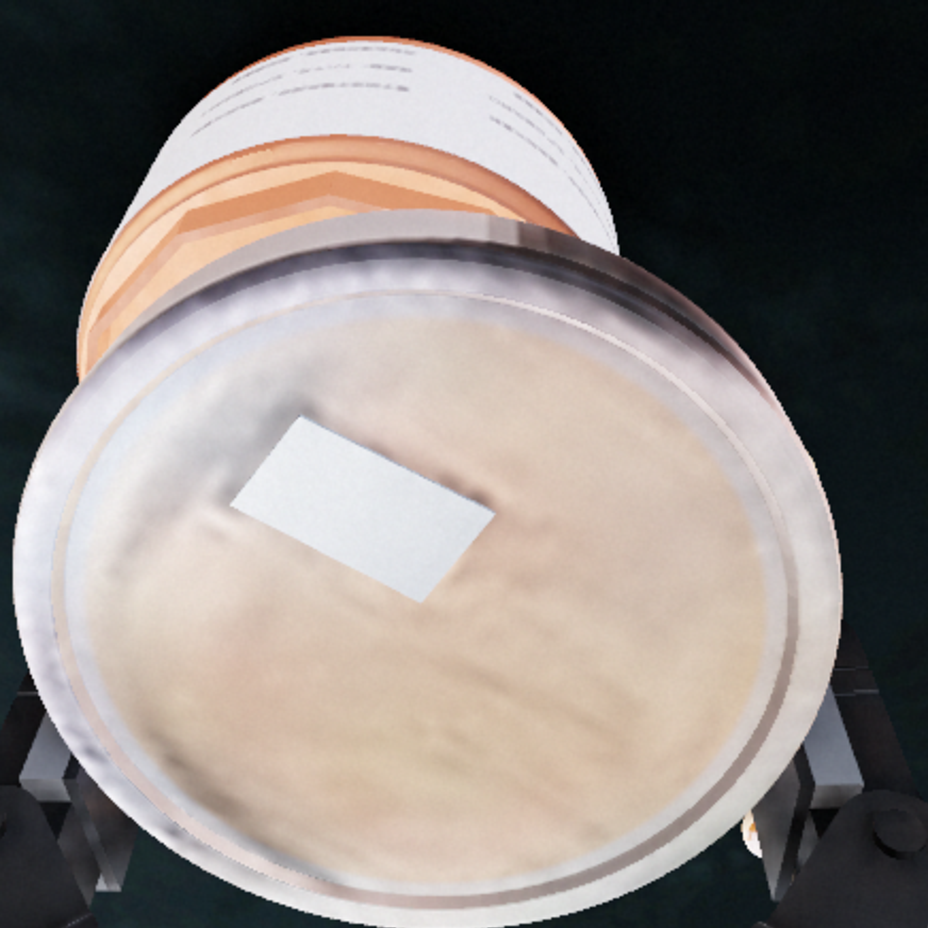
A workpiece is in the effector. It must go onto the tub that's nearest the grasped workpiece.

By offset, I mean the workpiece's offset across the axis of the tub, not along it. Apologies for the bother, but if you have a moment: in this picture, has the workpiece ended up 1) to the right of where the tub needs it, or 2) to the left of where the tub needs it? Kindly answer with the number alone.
1
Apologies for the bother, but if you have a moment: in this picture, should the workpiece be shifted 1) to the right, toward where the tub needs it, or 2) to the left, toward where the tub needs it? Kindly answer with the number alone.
2
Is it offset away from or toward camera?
Toward
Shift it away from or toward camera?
Away
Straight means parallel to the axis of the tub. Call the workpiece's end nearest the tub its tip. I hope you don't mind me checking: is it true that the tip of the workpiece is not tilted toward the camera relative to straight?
Yes
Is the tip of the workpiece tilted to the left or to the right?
The tip is tilted to the right.
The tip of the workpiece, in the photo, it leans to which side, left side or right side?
right
